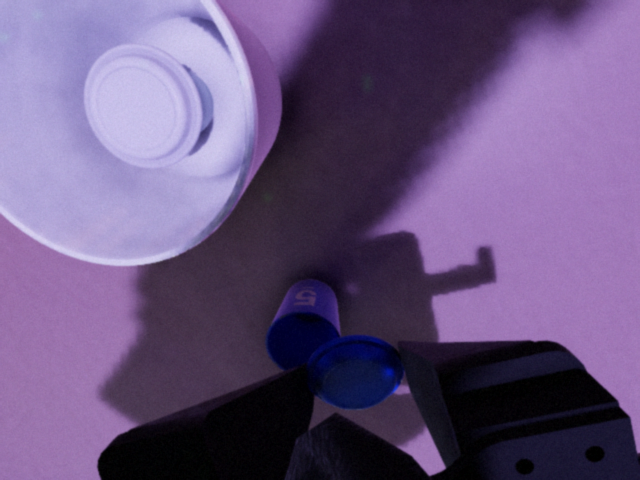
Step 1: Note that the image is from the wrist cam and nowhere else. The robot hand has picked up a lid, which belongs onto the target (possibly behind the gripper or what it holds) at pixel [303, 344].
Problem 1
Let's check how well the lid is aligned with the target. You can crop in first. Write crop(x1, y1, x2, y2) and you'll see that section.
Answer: crop(140, 160, 460, 480)
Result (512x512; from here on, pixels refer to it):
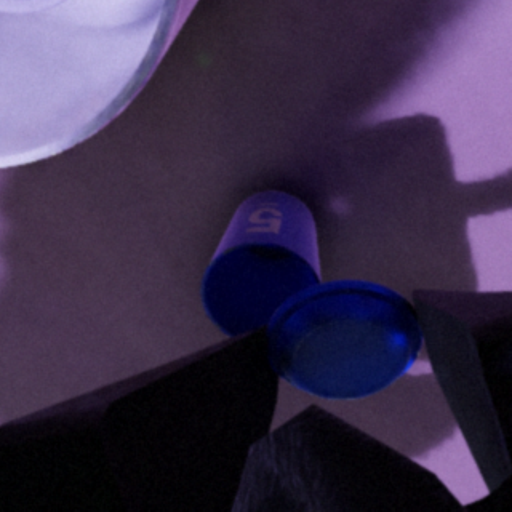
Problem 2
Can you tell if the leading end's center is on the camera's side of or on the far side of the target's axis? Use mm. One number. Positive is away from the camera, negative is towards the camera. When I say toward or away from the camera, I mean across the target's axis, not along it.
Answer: 5
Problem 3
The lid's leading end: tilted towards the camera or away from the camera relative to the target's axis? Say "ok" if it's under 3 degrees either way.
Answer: Towards
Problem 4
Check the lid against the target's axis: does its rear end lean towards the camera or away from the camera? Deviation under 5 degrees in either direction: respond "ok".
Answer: Away
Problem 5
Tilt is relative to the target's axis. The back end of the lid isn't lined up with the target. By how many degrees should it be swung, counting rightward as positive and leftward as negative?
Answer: -6°
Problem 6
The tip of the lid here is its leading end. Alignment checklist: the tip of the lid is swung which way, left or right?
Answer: left
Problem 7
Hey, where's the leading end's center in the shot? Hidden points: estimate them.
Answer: (343, 336)
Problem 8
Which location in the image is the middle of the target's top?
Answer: (261, 295)
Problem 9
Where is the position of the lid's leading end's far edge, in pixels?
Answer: (335, 389)
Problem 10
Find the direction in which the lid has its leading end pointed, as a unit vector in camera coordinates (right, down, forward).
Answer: [-0.03, -0.49, 0.87]
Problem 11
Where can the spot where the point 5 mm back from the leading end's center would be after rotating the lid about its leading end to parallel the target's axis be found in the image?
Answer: (343, 350)
